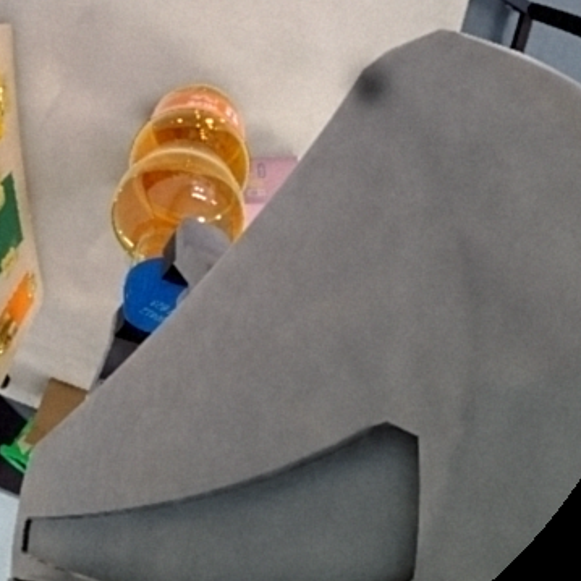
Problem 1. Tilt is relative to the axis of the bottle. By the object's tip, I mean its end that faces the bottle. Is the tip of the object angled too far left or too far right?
Too far left
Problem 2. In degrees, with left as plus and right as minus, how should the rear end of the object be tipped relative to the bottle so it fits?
+13°
